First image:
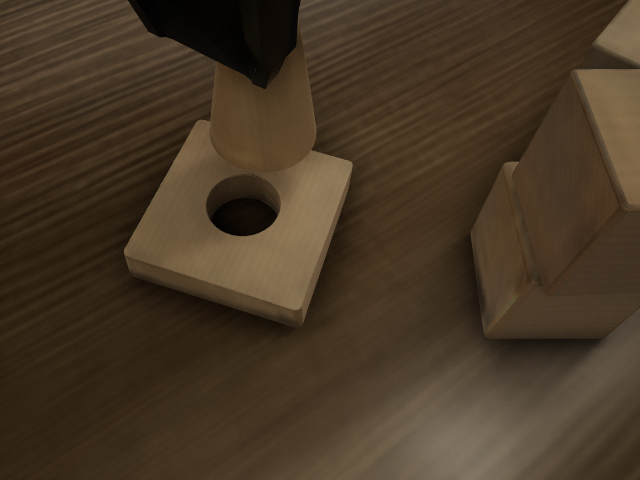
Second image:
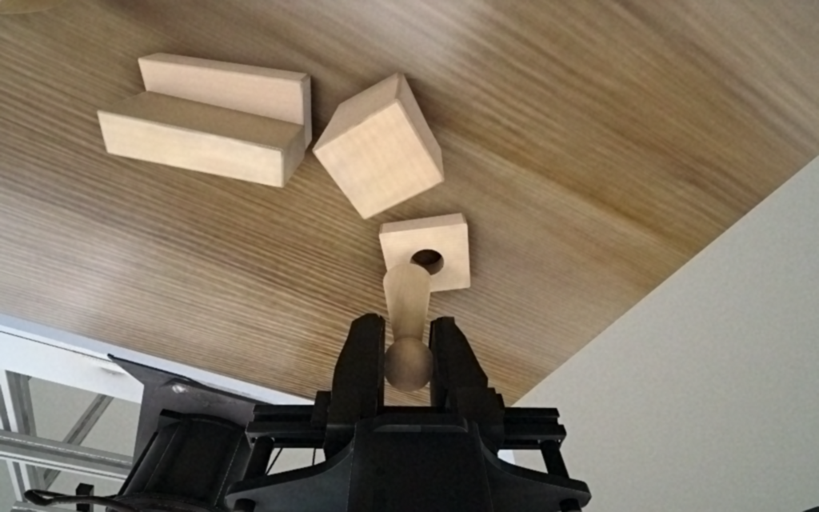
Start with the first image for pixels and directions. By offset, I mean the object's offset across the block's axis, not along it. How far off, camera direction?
9.1 mm too far from the camera.
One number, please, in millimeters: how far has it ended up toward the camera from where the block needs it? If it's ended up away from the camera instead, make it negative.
-9.1 mm
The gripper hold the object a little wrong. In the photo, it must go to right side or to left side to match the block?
Left side
